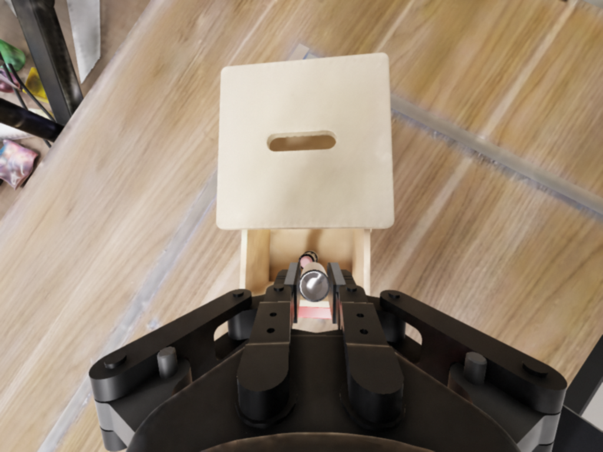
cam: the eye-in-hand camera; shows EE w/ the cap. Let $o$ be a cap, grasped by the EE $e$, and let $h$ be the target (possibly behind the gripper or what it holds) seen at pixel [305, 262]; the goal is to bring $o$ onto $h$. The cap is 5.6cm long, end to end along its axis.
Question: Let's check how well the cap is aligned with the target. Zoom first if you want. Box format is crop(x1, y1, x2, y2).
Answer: crop(260, 240, 360, 340)
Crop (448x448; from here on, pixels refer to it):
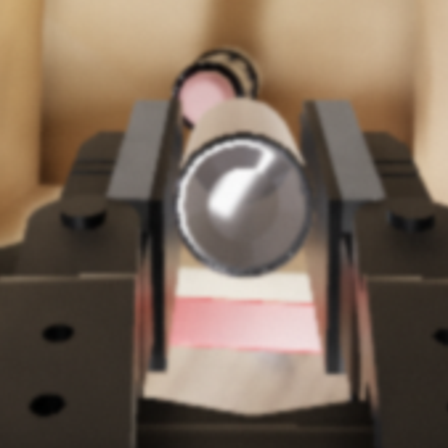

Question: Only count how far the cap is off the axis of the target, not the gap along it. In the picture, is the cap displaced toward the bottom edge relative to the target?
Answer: Yes

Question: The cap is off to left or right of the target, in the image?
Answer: Right

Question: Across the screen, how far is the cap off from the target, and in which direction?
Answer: 9.3 mm to the right
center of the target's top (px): [205, 100]
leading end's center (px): [240, 150]
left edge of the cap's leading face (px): [188, 150]
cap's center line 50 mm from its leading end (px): [243, 197]
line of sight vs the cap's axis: 7°
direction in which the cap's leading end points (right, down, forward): [0.05, 0.08, 1.00]
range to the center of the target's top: 22.3 cm

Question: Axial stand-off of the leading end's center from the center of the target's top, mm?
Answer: Unclear when looking along the axis: probably 24 to 47 mm. A side view would settle it.
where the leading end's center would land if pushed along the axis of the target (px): [249, 133]
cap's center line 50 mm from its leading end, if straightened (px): [217, 194]
